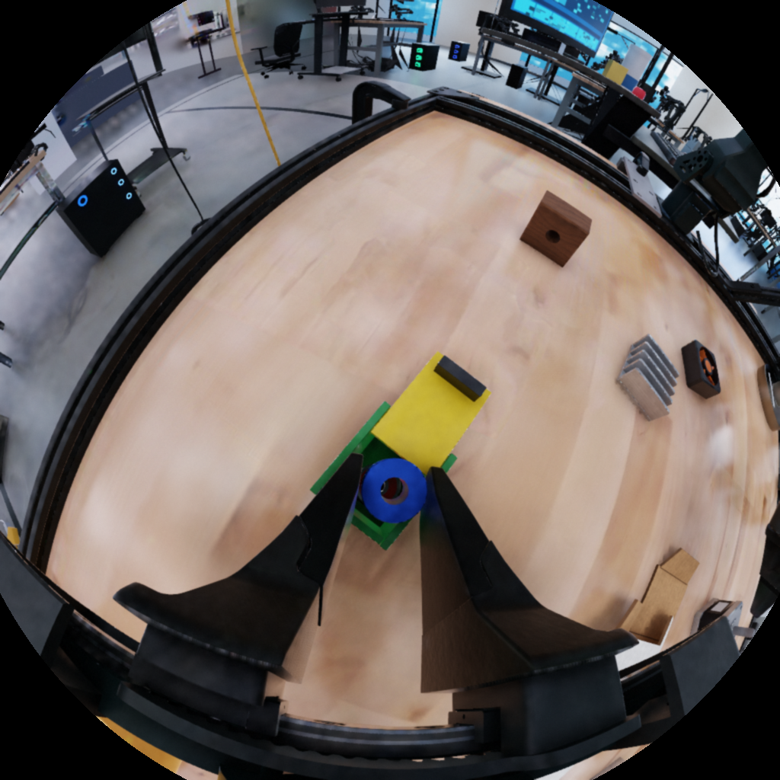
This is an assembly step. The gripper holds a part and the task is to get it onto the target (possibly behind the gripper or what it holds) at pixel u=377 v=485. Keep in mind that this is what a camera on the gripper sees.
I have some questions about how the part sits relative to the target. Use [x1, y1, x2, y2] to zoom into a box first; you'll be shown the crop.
[310, 430, 430, 550]
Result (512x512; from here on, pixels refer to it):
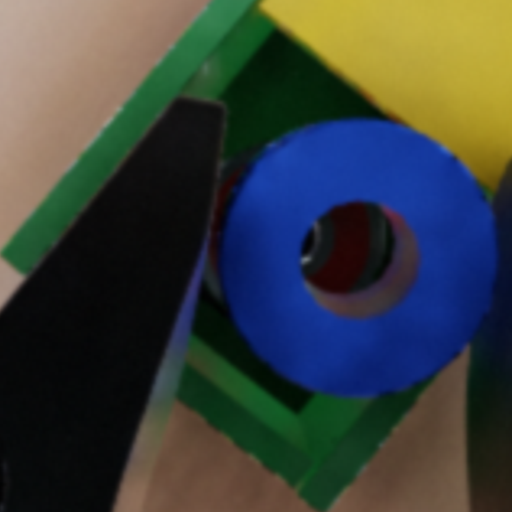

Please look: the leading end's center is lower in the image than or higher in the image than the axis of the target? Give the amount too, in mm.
Lower, 0.8 mm

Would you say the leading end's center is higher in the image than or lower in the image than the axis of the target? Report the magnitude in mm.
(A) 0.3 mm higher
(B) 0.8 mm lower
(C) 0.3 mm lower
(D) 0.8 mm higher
B

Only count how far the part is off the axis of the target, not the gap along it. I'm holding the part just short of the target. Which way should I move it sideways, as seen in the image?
Left.

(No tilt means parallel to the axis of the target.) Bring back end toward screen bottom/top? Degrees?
Toward screen top, 5°

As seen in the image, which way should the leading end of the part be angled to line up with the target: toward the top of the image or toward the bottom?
bottom

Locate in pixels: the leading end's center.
[342, 243]

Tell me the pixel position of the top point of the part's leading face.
[343, 120]

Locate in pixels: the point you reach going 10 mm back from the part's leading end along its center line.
[354, 255]

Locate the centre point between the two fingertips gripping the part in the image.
[357, 166]

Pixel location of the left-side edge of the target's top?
[189, 233]

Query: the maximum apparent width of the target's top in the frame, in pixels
197 px

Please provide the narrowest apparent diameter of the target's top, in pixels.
191 px

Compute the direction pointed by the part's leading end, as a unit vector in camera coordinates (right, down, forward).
[-0.09, 0.23, 0.97]

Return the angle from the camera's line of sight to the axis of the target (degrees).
3 degrees

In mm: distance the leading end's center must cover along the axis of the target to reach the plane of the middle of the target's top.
Hard to tell from nearly end-on: roughly 15 to 29 mm. A side view would help.

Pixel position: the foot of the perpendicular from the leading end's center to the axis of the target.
[299, 233]

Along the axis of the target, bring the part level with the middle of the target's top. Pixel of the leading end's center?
[323, 243]

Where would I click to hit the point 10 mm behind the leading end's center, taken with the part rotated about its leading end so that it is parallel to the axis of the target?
[354, 242]

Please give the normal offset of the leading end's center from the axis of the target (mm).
3.5 mm
